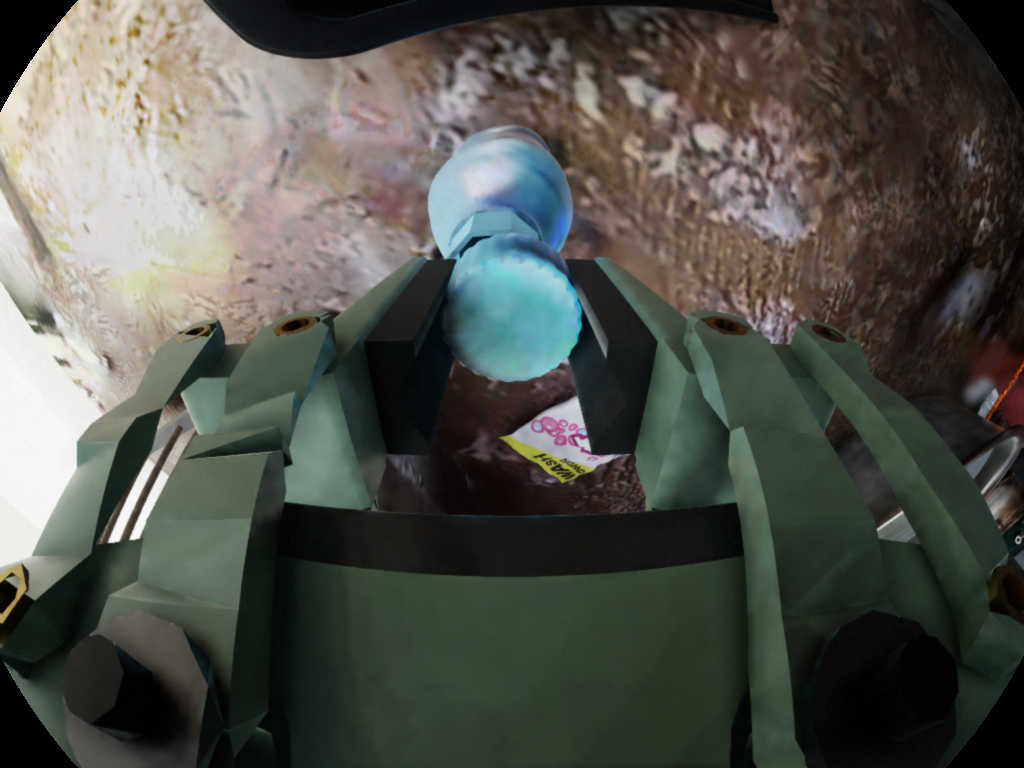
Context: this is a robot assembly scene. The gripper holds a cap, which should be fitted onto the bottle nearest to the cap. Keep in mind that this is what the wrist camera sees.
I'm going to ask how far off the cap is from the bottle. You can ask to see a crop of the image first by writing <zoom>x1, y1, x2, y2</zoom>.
<zoom>380, 160, 590, 370</zoom>
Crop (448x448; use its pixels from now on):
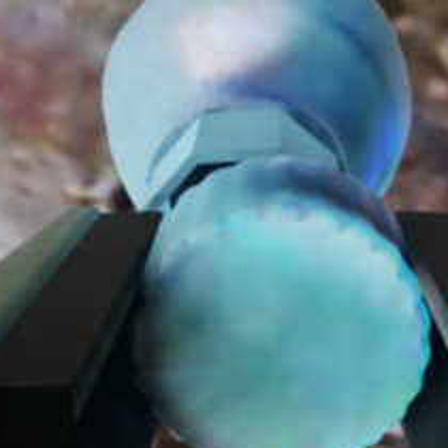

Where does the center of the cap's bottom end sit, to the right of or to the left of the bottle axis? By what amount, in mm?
Right, 4.4 mm

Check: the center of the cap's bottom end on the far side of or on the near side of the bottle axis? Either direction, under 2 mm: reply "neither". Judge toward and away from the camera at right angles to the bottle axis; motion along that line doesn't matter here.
Far side

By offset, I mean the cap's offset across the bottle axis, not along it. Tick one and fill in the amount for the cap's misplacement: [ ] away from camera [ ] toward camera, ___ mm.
Away from camera, 2.9 mm

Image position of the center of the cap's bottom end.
(280, 280)

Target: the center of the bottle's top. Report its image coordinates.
(244, 244)

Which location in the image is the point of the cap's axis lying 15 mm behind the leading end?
(280, 335)

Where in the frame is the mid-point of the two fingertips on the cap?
(279, 296)

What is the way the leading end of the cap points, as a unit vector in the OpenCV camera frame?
[0.00, -0.59, 0.81]

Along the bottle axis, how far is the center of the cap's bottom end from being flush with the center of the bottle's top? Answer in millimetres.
3.5 mm

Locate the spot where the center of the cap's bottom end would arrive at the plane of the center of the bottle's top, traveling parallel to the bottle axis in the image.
(279, 266)
